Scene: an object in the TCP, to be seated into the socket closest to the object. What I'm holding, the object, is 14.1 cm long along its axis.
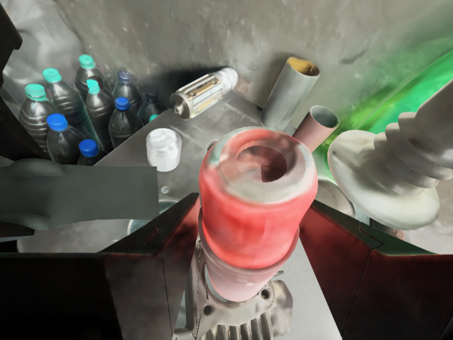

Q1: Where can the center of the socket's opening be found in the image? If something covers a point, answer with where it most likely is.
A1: (232, 271)

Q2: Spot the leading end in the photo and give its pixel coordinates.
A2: (236, 268)

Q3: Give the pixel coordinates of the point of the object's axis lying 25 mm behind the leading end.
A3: (238, 260)

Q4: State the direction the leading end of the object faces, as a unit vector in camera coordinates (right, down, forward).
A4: [-0.02, 0.60, 0.80]

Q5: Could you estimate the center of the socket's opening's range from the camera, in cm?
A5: 20.8 cm

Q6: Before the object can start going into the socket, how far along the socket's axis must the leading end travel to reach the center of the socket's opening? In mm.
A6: Can't tell exactly at this size: probably 6 to 28 mm. A closer look would help.

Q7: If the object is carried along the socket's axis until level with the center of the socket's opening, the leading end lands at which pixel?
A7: (232, 271)

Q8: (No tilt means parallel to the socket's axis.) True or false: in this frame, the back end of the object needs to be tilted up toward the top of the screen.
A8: False

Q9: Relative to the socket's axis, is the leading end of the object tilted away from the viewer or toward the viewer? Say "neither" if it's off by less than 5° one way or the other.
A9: away

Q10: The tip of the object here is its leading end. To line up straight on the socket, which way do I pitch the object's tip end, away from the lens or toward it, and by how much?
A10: Toward the lens, 10°

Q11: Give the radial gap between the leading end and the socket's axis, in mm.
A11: 0.1 mm

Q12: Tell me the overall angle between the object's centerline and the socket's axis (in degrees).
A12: 14°
